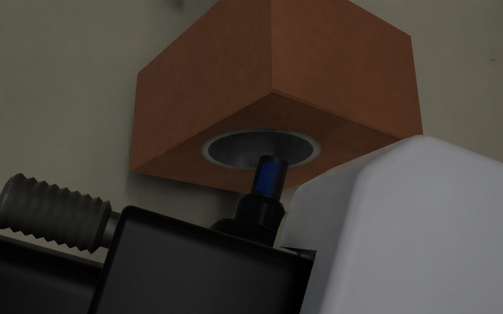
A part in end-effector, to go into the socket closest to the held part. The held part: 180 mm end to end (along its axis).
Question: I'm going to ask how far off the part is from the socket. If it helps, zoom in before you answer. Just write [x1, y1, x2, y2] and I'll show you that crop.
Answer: [200, 50, 410, 260]
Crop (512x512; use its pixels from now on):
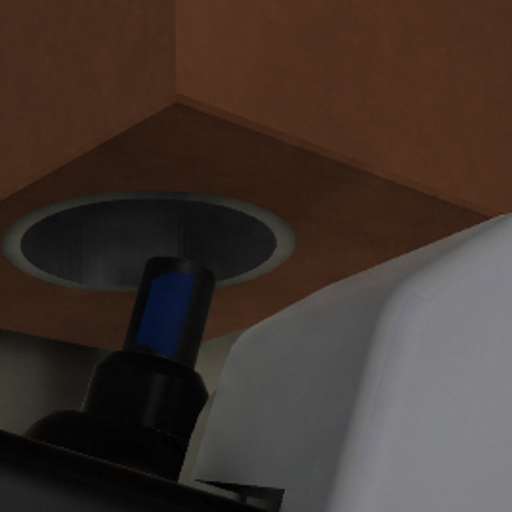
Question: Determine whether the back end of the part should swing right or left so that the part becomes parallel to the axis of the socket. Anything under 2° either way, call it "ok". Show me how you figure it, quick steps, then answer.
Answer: Leading end at (182, 269)
20 mm back along its center line: (145, 405)
If it were straight, that would be at (184, 409)
The difference has a component of 38.8 px left
At about 7.38 px/mm, that's 38.8 / 7.38 = 5.3 mm
Its back end leans asin(5.3 / 20) = 15° that way, so its leading end points right
=> right
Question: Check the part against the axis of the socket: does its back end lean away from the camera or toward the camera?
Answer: away
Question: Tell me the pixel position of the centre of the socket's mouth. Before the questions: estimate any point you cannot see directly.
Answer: (148, 248)
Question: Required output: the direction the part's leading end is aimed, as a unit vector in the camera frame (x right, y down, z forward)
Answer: [0.26, -0.92, 0.28]
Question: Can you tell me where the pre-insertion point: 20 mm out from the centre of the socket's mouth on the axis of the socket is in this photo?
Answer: (149, 387)
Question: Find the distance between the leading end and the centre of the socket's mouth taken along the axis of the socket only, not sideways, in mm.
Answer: 3.0 mm
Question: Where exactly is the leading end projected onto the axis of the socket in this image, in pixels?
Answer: (148, 268)
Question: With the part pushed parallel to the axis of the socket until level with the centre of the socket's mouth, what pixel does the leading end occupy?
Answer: (181, 249)
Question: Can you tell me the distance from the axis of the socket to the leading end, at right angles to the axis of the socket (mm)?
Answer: 4.8 mm
